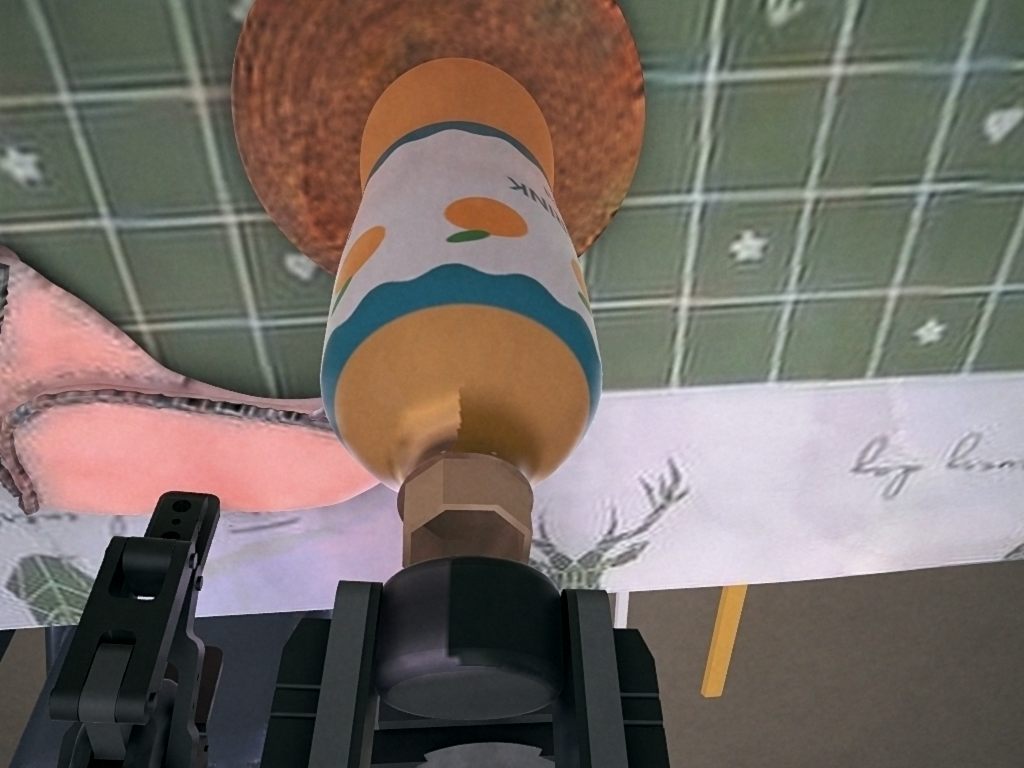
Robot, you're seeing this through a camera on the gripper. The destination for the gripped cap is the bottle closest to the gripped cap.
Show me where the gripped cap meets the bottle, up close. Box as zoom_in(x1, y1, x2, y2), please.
zoom_in(270, 368, 670, 768)
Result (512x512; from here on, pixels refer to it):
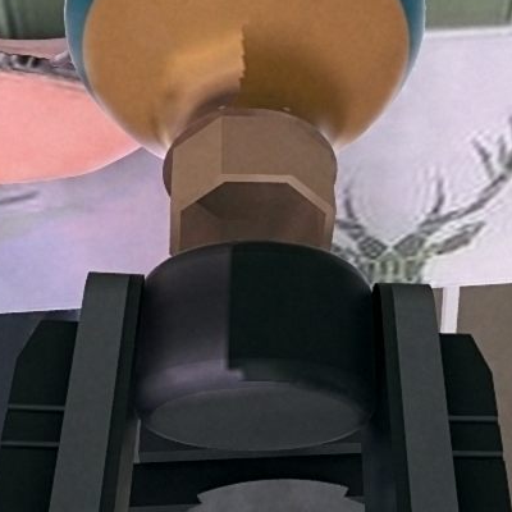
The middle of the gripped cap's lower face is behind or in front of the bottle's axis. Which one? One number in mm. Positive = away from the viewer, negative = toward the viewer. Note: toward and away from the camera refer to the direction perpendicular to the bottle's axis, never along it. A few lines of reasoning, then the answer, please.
Leading end at (256, 283), bottle at (251, 233)
Gap along the axis ≈ 11.0 mm
Pushed straight on, it lands at (255, 220)
Its miss has a component of 13.4 px toward the viewer
Scale that way ≈ 4.87 px/mm
Offset = 13.4 / 4.87 = 2.8 mm
=> -2.8
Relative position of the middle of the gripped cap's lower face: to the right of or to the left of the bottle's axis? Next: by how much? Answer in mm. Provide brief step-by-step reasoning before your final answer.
Leading end at (256, 283), bottle at (251, 233)
Gap along the axis ≈ 11.0 mm
Pushed straight on, it lands at (255, 220)
Its miss has a component of 4.4 px to the right
Scale that way ≈ 7.18 px/mm
Offset = 4.4 / 7.18 = 0.6 mm
=> right, 0.6 mm
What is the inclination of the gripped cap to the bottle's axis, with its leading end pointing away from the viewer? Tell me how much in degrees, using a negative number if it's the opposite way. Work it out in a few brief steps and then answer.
If it were straight, the gripped cap would be seen about 51° from end-on
It's seen about 67° from end-on
Its rear end leans 67 - 51 = 16° away from the viewer, so its leading end points toward the viewer
=> -16
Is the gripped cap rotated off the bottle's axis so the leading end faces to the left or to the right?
right
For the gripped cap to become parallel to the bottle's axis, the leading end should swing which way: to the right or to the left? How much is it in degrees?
left, 2°
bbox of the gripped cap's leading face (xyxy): [143, 233, 368, 326]
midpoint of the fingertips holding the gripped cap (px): (255, 357)
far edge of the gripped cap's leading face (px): (258, 326)
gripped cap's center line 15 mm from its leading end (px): (254, 399)
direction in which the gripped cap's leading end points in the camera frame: [-0.01, -0.80, 0.61]
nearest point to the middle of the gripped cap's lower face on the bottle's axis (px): (252, 297)
